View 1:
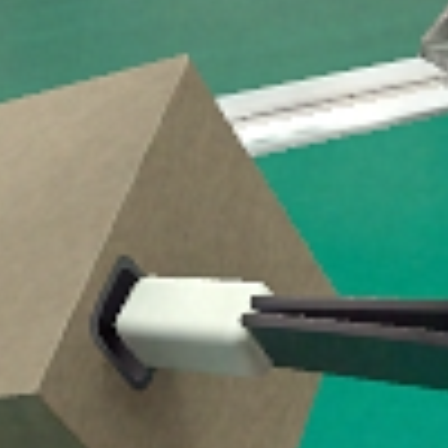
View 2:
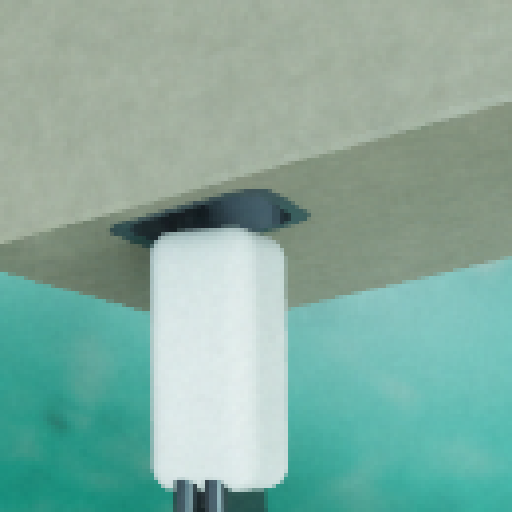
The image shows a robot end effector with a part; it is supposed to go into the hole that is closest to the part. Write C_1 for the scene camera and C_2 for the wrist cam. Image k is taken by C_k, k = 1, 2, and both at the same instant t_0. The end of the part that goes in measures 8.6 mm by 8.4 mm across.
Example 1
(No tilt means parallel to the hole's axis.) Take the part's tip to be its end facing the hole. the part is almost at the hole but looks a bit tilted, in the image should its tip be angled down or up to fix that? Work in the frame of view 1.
its tip should be angled down.

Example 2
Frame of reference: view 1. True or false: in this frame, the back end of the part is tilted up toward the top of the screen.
False

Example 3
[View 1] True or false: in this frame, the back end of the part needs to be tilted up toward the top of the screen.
True

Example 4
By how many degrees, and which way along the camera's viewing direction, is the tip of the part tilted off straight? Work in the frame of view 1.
5° away from the camera

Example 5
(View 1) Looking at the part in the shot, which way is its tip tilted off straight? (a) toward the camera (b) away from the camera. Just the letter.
b

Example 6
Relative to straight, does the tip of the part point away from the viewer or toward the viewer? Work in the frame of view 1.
away
